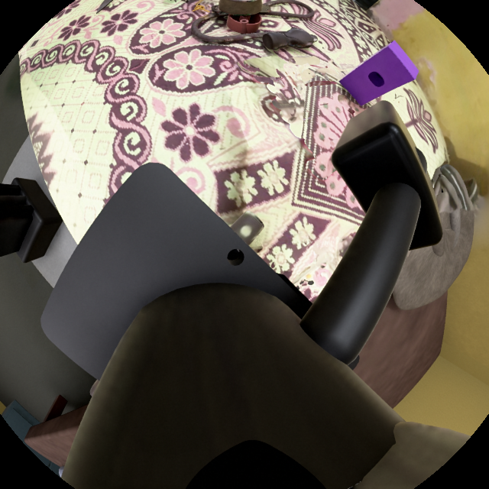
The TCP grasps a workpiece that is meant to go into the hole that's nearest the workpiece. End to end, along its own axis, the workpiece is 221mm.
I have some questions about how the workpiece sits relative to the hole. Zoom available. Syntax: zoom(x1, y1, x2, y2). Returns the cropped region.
zoom(160, 20, 410, 270)
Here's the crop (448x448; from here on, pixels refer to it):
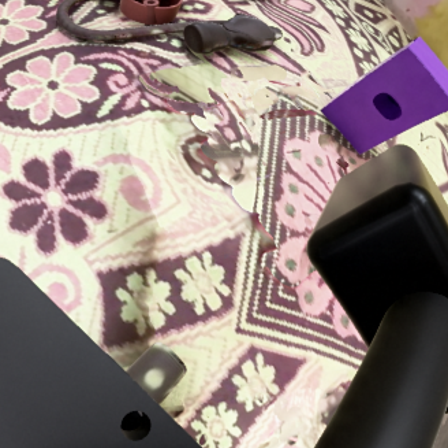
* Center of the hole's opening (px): (387, 106)
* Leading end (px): (171, 356)
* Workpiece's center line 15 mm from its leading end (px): (148, 381)
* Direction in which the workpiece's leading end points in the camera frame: [0.66, -0.73, 0.16]
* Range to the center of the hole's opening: 28.3 cm
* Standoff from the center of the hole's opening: 222.0 mm
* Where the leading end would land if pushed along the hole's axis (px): (372, 113)
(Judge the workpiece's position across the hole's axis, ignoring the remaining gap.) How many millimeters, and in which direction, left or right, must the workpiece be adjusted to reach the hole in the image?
4.7 mm, right
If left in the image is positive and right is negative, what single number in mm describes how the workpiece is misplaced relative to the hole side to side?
+4.7 mm
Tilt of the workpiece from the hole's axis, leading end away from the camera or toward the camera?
Away
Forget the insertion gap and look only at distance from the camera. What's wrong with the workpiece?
Too far from the camera.
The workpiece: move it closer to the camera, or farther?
Closer
